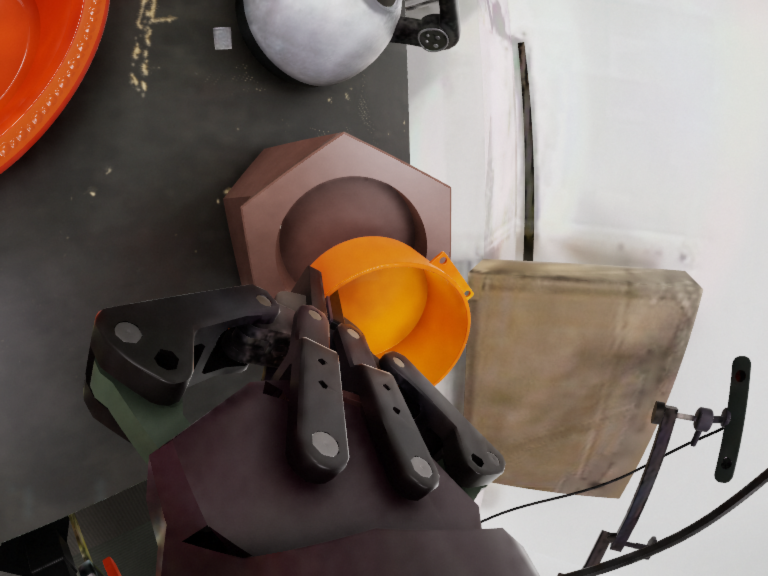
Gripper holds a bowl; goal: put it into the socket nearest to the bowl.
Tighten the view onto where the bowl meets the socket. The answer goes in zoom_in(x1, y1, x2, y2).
zoom_in(150, 80, 490, 420)
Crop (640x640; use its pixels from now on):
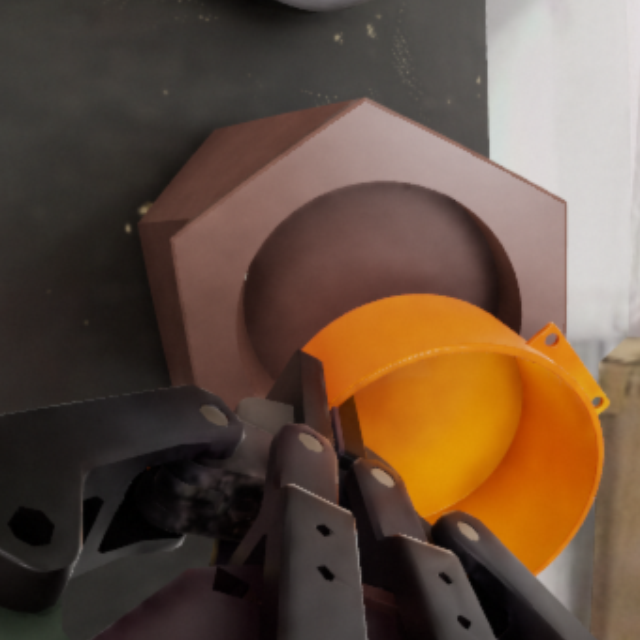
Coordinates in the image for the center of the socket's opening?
(381, 327)
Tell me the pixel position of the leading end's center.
(402, 418)
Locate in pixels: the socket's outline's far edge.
(421, 448)
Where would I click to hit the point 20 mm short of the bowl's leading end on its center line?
(422, 454)
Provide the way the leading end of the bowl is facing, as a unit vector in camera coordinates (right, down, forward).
[-0.31, -0.46, 0.83]
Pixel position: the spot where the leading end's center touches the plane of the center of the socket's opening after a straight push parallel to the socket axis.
(396, 399)
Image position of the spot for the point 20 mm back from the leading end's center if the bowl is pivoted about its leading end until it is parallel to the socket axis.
(412, 450)
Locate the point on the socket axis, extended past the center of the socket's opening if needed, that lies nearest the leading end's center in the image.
(386, 342)
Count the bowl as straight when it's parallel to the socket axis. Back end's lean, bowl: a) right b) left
a
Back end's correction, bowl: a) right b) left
b
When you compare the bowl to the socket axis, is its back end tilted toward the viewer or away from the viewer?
away
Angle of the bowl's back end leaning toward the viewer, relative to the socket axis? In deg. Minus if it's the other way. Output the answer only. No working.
-7
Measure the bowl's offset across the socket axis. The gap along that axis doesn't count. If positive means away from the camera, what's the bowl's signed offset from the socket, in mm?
+24.0 mm
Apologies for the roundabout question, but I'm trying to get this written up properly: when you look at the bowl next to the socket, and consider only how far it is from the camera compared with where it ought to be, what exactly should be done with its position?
Move it closer to the camera
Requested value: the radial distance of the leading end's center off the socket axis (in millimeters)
24.2
